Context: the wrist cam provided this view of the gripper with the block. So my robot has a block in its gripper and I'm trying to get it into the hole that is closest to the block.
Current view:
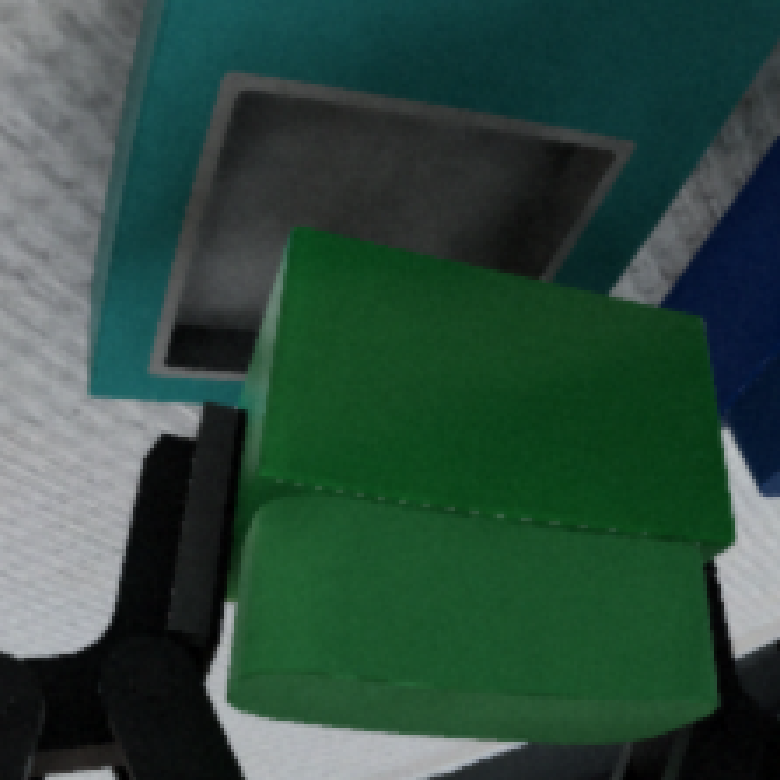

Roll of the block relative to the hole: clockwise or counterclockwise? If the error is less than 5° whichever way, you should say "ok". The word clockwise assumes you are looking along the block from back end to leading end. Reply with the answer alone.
ok

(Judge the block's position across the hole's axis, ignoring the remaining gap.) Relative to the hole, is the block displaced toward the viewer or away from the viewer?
Away from the viewer

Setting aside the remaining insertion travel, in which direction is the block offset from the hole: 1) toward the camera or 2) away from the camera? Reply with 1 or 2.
2

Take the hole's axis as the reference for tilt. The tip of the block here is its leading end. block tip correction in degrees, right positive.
-14.5

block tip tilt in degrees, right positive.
14.5

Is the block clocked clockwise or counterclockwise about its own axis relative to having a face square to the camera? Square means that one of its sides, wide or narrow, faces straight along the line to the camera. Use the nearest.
clockwise
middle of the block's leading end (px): [443, 387]
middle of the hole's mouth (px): [378, 265]
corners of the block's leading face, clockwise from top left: [293, 223], [706, 317], [543, 492], [228, 437]
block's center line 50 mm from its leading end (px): [438, 683]
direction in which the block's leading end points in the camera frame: [0.00, -0.73, 0.68]
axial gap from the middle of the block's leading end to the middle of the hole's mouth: 22.0 mm
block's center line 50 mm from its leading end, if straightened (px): [527, 669]
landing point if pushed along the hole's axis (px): [415, 289]
